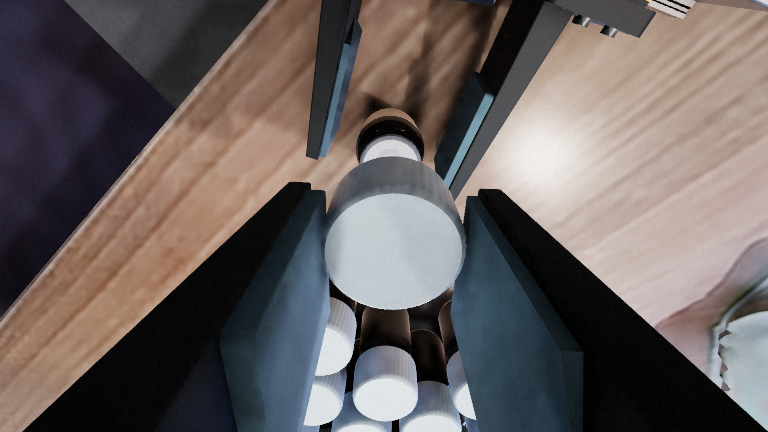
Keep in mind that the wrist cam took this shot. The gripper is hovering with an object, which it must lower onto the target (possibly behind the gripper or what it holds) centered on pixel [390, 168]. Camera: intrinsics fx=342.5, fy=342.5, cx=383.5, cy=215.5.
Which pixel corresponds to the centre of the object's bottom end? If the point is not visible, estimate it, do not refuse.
[391, 215]

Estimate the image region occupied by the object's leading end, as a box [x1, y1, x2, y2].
[329, 155, 453, 266]

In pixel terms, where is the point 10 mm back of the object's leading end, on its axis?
[392, 239]

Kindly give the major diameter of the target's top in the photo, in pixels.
56 px

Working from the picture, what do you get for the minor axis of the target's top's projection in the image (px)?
54 px

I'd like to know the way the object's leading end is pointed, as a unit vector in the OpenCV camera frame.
[0.01, -0.46, 0.89]

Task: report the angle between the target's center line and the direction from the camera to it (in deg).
15 deg

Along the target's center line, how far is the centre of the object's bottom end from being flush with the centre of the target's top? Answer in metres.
0.0314 m

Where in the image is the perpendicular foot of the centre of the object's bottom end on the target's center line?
[392, 206]

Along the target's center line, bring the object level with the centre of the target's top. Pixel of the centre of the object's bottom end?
[390, 174]

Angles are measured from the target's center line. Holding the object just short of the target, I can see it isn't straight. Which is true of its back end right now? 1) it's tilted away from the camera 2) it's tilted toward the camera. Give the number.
1

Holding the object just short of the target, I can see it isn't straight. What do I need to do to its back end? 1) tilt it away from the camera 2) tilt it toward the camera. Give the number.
2

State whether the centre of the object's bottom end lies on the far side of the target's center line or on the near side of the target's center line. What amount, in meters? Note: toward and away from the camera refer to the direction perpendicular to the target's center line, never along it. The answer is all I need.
Far side, 0.0021 m

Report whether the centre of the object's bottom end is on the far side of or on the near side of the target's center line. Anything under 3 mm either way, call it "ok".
ok

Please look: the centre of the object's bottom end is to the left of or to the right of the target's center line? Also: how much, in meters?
Left, 0.0002 m

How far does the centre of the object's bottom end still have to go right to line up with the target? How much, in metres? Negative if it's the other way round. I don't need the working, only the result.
0.0002

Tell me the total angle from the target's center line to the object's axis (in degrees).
4 deg
